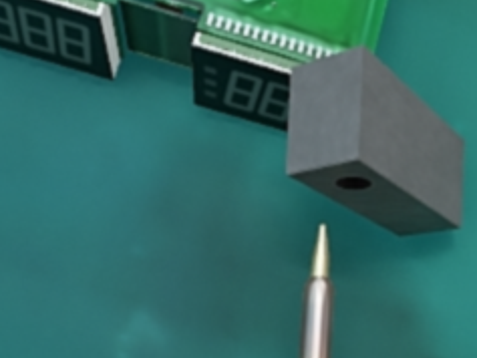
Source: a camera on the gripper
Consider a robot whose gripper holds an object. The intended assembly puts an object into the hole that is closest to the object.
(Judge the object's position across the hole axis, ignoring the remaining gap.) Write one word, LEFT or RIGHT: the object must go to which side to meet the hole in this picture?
RIGHT
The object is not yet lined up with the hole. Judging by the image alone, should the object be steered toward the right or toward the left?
Toward the right
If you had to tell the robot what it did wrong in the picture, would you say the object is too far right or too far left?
I'd say it's too far left.
